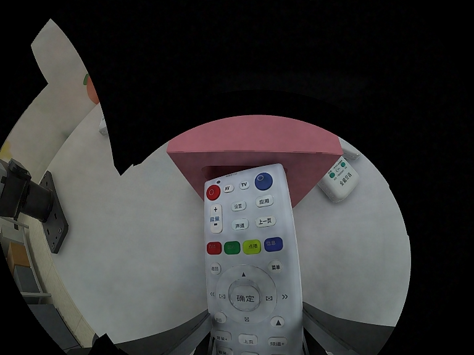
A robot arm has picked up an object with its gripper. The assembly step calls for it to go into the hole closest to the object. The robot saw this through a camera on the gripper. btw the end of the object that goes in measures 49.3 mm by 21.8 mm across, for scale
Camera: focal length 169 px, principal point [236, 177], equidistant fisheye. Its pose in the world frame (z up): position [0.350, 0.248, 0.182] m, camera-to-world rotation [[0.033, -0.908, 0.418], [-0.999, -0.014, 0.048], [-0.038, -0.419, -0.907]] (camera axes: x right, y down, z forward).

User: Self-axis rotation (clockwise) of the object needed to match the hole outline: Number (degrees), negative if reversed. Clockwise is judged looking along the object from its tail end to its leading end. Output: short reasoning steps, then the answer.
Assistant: Across its leading end, its midline runs from [210, 183] to [281, 166]
Matched to the hole, that would run from [205, 178] to [281, 172]
So it's rolled about 21° counterclockwise
Answer: 21
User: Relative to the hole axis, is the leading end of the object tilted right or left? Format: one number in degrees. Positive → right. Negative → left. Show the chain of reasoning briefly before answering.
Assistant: Leading end at [243, 175]
50 mm back along its center line: [251, 259]
If it were straight, that would be at [241, 259]
The difference has a component of 9.1 px right
At about 1.88 px/mm, that's 9.1 / 1.88 = 4.8 mm
Its tail end leans asin(4.8 / 50) = 6° that way, so its leading end points left
Answer: -6
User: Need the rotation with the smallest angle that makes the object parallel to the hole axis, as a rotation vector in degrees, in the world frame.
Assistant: [0, -1, -6]
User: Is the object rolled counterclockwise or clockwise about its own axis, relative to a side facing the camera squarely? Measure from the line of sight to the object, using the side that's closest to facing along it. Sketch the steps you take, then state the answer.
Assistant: Across its leading end, its midline runs from [210, 183] to [281, 166]
Square to the camera, that would run from [206, 178] to [281, 172]
So it's rolled about 19° counterclockwise
Answer: counterclockwise
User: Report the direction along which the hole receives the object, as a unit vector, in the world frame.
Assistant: [1.00, 0.00, 0.00]
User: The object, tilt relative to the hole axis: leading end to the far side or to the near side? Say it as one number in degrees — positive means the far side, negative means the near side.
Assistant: 1
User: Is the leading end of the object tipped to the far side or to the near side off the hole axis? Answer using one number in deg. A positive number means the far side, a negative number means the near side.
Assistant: 1
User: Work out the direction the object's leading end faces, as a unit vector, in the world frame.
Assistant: [1.00, 0.10, -0.02]
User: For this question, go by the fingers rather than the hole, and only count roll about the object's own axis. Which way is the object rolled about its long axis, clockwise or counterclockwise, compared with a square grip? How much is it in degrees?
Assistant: 18 deg counterclockwise
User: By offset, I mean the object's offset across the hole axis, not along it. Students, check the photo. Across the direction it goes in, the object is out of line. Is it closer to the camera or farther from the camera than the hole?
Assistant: Closer
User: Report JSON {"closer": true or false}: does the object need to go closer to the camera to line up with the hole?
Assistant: {"closer": false}
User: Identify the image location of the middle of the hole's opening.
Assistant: [244, 175]
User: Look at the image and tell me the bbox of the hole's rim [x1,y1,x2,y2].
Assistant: [201, 165, 287, 183]
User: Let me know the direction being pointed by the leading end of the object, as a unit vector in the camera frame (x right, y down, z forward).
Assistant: [-0.06, -0.90, 0.44]
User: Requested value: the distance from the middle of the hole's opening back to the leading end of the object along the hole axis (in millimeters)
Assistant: 1.6
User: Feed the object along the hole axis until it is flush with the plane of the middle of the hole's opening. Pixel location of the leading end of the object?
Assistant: [243, 173]
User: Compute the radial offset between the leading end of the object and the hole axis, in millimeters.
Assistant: 3.0
